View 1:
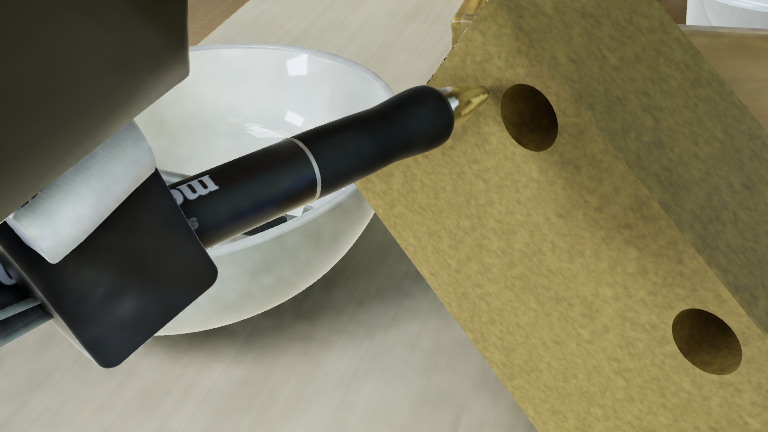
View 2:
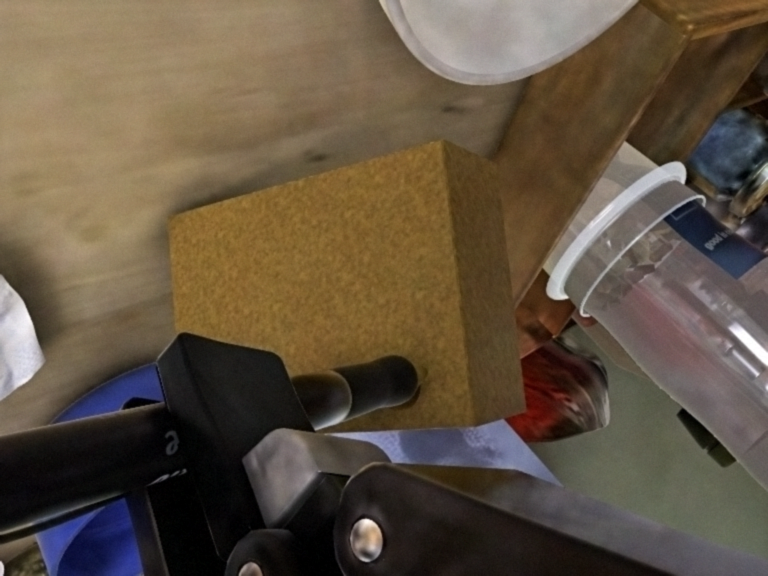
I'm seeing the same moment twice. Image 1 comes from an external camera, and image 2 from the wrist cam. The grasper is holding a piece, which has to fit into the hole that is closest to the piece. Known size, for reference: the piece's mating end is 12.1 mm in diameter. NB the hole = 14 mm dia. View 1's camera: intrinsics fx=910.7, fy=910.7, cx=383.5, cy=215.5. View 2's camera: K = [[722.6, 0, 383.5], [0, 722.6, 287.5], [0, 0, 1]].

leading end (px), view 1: (484,92)
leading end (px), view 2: (423,372)
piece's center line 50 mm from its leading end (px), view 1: (281,178)
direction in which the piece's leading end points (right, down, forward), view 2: [0.47, -0.01, 0.88]
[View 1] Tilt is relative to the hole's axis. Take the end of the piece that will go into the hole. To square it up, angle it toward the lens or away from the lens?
Toward the lens
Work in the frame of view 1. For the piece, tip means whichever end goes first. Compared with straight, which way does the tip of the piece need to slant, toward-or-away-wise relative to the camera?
Toward the camera
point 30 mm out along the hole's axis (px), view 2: (332,394)
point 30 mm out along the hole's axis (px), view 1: (419,182)
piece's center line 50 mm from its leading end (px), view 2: (317,399)
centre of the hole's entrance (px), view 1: (528,118)
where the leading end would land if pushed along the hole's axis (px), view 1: (491,88)
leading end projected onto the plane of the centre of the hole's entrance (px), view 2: (427,371)
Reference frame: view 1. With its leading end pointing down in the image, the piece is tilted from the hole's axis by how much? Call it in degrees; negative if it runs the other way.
4
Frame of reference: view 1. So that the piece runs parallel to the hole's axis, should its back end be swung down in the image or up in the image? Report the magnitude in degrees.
down, 4 degrees
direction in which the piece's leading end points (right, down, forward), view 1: [0.73, -0.36, 0.58]
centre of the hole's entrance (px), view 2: (397,385)
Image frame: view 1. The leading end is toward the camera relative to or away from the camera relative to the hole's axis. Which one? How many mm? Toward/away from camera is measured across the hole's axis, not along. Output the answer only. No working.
away, 5 mm
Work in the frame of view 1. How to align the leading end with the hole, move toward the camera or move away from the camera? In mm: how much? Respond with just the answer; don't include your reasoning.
toward, 5 mm
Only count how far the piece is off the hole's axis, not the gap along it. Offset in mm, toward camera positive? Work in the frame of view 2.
10 mm
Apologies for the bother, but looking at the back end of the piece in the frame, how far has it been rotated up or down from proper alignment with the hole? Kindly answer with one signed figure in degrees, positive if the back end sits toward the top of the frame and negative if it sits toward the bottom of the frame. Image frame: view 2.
-3°
